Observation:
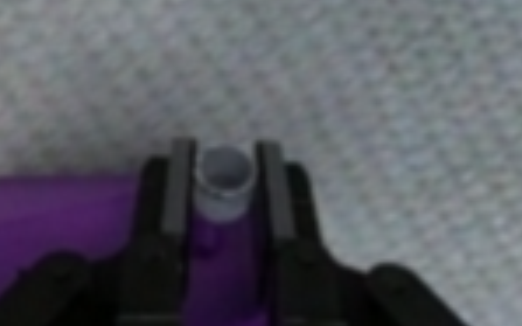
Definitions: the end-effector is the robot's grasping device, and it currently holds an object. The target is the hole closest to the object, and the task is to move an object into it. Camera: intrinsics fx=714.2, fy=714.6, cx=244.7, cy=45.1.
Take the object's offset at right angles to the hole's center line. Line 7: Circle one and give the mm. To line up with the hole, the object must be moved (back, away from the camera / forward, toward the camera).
Back, away from the camera, 2.3 mm
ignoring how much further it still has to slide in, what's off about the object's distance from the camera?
it's too close
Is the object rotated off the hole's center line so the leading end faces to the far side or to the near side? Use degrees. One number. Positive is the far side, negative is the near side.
23
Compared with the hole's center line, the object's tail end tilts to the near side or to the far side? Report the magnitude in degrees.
Near side, 23°
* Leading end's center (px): (221, 198)
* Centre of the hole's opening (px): (197, 237)
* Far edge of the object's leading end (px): (225, 174)
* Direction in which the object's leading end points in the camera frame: [-0.09, 0.66, 0.75]
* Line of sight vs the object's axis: 30°
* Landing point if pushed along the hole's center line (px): (213, 246)
